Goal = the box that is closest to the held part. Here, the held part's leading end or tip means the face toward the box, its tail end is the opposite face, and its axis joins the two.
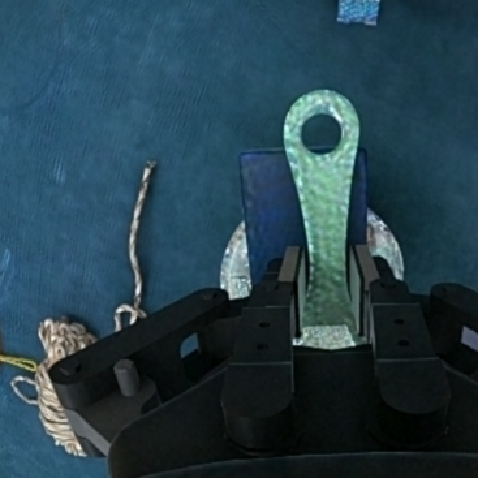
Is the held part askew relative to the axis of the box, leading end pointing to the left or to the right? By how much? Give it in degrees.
1.3° right
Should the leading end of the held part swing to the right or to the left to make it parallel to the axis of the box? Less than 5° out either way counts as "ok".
ok
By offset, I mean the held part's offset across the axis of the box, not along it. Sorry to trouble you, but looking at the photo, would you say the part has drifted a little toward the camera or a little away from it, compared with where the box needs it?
toward
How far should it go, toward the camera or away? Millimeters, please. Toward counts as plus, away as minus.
-18.4 mm
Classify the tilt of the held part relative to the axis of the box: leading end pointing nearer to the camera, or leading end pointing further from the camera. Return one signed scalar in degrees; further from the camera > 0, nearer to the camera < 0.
+1.5
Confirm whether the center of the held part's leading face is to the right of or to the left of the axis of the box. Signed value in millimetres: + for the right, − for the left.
+9.6
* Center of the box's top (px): x=311, y=323
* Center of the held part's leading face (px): x=326, y=286
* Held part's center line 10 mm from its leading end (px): x=328, y=295
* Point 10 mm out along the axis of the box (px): x=313, y=334
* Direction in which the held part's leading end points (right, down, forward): [-0.04, -0.13, 0.99]
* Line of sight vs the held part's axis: 21.8°
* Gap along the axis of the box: 4.1 mm
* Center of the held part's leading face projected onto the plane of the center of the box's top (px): x=326, y=282
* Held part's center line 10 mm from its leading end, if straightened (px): x=329, y=296
